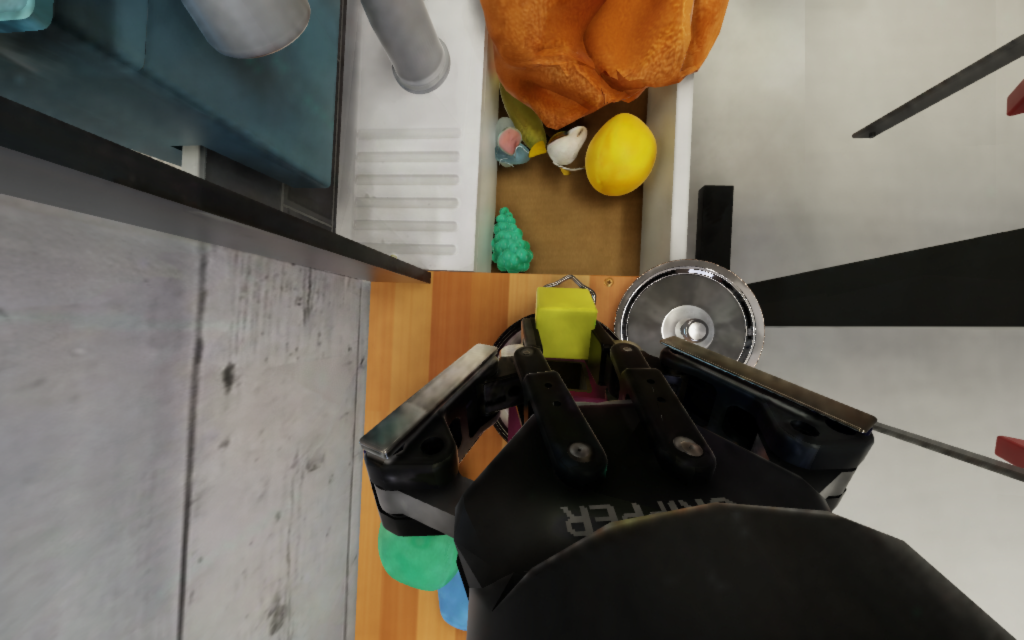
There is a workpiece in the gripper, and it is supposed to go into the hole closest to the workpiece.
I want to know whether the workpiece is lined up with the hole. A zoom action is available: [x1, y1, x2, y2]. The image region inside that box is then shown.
[480, 280, 620, 420]
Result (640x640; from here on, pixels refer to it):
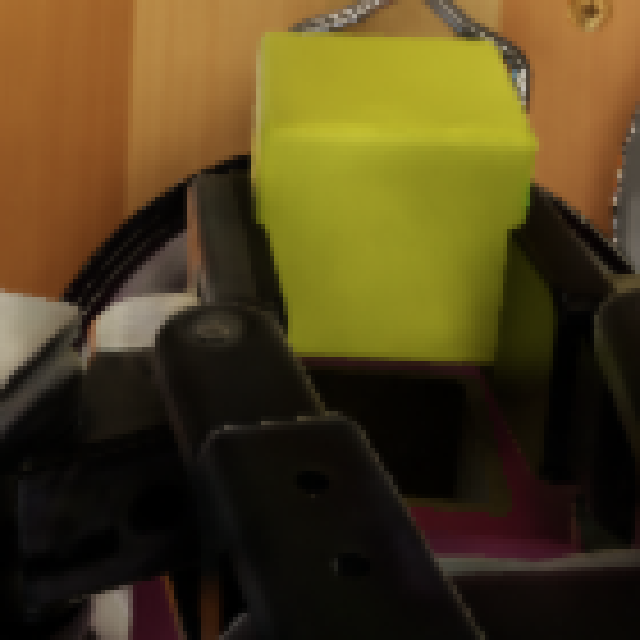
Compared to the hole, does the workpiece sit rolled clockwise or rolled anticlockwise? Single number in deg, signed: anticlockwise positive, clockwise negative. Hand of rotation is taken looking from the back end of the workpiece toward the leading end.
+3
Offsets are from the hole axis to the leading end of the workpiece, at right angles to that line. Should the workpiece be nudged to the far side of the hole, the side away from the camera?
No
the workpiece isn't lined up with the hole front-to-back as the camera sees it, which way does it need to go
forward, toward the camera
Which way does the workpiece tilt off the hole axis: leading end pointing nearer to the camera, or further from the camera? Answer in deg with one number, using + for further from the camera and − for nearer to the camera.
+10
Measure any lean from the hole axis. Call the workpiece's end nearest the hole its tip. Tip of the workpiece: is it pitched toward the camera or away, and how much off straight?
Away, 10°
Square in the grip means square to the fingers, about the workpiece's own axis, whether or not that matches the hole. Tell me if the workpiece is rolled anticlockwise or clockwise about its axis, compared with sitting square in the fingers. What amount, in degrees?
clockwise, 6°
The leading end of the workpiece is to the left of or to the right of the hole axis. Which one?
right
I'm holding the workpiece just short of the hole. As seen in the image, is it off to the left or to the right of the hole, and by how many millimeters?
To the right, 1.5 mm
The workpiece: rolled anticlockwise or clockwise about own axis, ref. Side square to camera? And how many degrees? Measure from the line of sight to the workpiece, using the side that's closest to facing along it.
anticlockwise, 7°
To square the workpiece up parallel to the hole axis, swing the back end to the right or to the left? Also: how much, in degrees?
left, 1°
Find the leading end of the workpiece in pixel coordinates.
(365, 296)
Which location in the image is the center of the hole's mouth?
(343, 426)
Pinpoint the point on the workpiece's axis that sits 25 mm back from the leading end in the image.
(385, 111)
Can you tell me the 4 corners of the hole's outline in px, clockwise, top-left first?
(222, 363), (464, 381), (492, 504), (201, 480)
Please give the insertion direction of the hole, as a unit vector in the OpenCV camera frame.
[-0.02, 0.96, 0.28]
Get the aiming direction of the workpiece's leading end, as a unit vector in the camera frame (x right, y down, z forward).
[-0.02, 0.89, 0.45]
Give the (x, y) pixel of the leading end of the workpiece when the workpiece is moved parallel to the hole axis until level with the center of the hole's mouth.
(357, 401)
